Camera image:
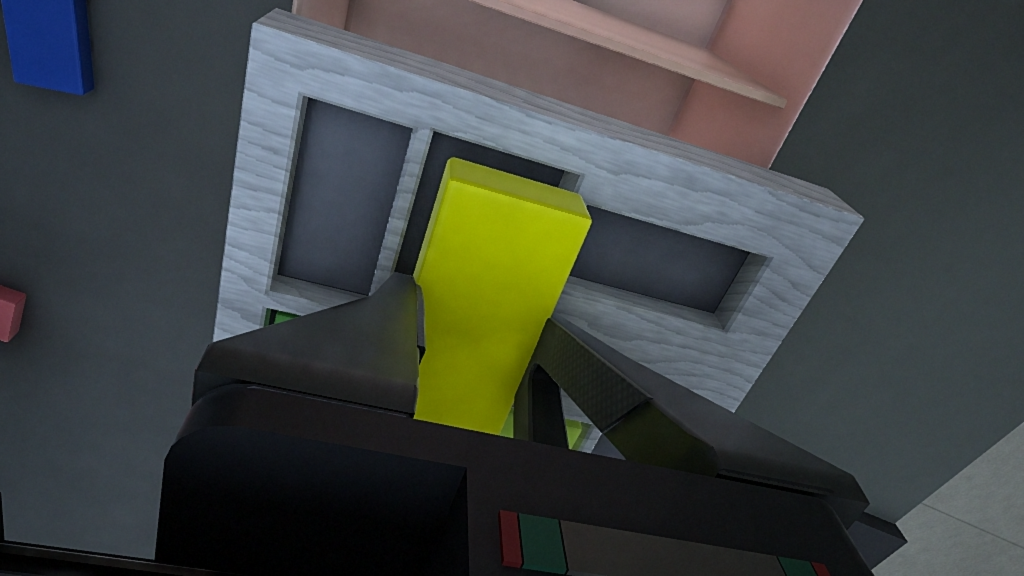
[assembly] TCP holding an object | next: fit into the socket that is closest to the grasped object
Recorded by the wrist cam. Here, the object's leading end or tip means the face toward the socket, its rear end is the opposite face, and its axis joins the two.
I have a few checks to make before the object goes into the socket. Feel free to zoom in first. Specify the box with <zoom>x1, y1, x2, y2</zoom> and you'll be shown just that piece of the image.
<zoom>250, 0, 800, 550</zoom>
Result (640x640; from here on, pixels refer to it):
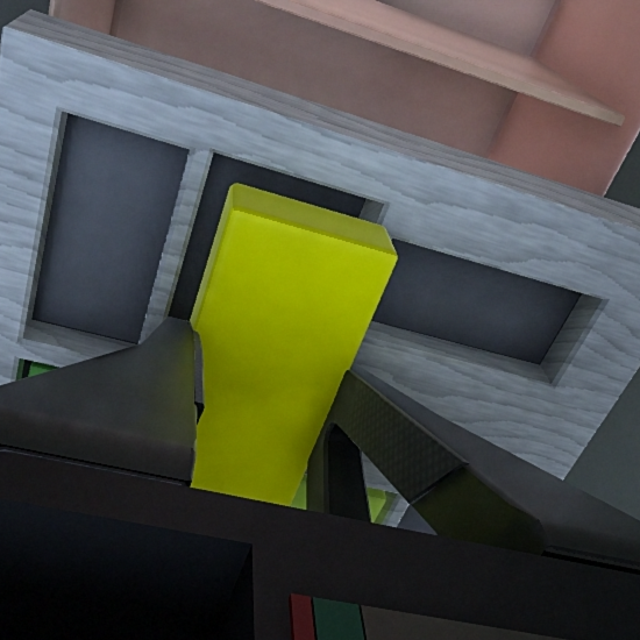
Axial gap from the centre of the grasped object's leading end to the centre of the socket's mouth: 0.003 m
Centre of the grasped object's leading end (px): (261, 340)
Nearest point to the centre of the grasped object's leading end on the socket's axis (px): (251, 332)
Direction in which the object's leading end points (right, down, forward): [-0.08, -0.51, 0.86]
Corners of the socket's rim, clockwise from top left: (211, 150), (388, 203), (282, 459), (133, 428)
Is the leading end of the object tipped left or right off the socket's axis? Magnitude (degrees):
1 deg left
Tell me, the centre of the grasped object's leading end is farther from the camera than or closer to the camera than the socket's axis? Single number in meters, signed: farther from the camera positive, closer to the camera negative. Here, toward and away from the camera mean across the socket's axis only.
0.002
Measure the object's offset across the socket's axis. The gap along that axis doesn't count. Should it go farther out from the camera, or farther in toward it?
Farther in toward the camera, 2 mm.
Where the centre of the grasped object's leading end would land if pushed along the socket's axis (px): (261, 333)
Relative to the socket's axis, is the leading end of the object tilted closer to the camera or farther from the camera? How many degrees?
1 deg farther
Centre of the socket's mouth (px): (251, 324)
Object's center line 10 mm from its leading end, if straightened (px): (263, 370)
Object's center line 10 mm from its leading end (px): (263, 369)
